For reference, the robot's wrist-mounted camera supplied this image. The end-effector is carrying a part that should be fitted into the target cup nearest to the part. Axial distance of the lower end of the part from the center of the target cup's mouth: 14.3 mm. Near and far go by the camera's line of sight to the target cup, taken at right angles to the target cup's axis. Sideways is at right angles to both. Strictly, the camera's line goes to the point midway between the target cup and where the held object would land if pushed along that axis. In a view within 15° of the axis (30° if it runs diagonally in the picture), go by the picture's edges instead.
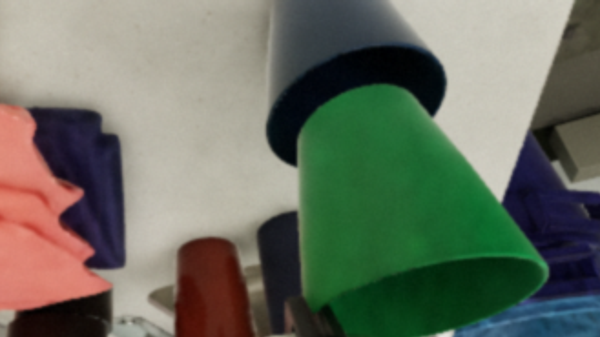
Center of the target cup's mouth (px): (352, 118)
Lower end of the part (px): (355, 131)
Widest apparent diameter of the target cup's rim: 184 px
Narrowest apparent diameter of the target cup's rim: 108 px
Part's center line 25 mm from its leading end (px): (371, 177)
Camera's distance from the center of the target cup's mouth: 23.0 cm
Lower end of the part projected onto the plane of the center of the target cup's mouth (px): (348, 107)
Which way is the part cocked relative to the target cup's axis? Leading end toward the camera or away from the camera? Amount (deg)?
0°
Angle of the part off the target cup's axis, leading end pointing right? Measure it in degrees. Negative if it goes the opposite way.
-2
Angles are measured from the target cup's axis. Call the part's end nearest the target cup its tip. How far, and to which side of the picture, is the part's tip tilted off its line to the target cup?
2° to the left
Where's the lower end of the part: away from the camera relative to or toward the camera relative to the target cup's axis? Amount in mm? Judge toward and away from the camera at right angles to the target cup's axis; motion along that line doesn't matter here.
8 mm toward
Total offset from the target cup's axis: 8 mm
